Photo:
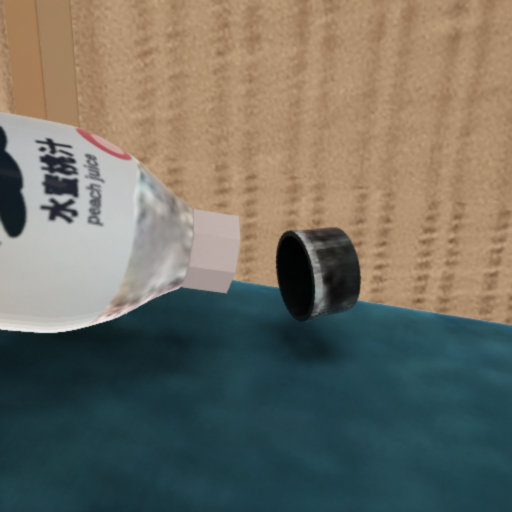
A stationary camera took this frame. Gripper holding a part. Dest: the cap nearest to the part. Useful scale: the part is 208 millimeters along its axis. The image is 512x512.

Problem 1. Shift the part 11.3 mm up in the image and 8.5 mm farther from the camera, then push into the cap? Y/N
No. That move goes the wrong way. Swing the part's rear end 16° down in the image and 5° closer to the camera, pivoting on its leading end. Move the part 11.3 mm down in the image and 8.5 mm farther from the camera. Then slide it straight in.
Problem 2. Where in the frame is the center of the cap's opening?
[294, 276]
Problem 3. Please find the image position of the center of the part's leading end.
[229, 253]
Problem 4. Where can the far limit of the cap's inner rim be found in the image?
[278, 278]
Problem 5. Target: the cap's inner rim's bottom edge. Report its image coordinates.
[300, 317]
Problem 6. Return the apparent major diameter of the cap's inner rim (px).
81 px
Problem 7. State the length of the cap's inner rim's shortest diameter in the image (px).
32 px
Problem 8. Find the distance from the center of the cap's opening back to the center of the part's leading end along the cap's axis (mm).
26.2 mm
